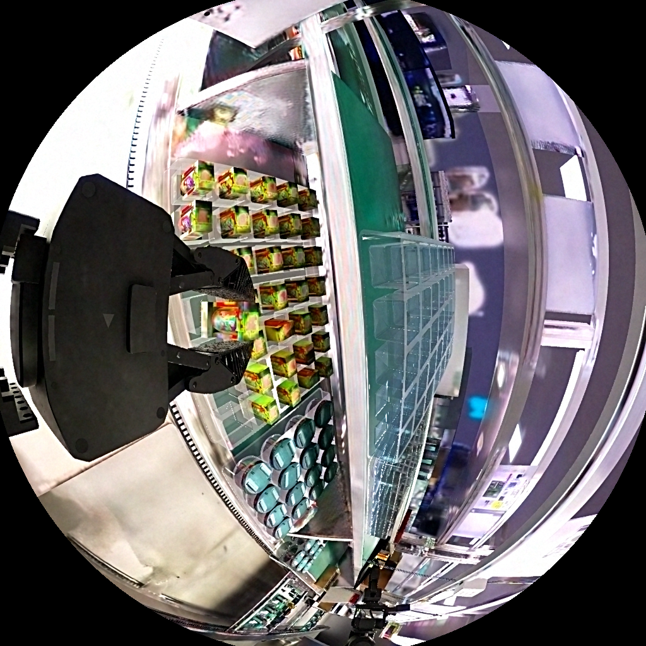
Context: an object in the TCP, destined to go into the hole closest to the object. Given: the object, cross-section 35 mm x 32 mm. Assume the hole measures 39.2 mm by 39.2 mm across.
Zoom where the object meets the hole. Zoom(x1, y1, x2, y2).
zoom(170, 240, 300, 370)
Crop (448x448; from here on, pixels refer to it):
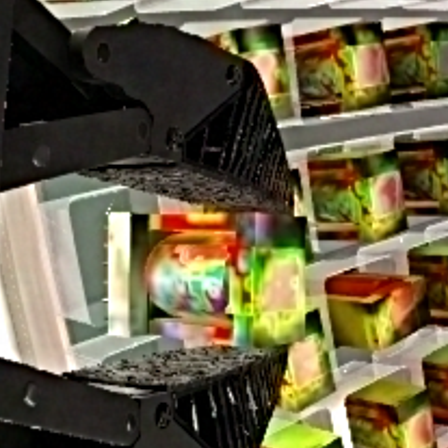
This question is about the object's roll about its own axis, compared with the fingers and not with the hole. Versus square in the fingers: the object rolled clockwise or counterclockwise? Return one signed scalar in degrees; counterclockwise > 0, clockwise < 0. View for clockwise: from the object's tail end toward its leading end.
2
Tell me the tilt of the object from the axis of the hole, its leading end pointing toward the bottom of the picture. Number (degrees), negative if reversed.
1
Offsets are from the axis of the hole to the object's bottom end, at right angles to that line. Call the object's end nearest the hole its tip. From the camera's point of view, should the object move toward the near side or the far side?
Toward the far side.
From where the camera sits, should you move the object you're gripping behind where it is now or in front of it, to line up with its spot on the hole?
Behind
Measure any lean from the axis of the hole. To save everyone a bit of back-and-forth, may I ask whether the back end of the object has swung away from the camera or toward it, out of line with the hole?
Away
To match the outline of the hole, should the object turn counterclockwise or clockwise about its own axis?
counterclockwise
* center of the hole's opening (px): (134, 250)
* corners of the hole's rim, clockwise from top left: (66, 198), (177, 174), (197, 296), (92, 332)
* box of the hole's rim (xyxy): [66, 174, 197, 332]
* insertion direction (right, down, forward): [-0.84, -0.06, 0.54]
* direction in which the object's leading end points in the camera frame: [-0.93, -0.04, 0.38]
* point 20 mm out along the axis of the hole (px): (167, 252)
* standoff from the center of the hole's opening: 18 mm
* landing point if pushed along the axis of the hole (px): (116, 269)
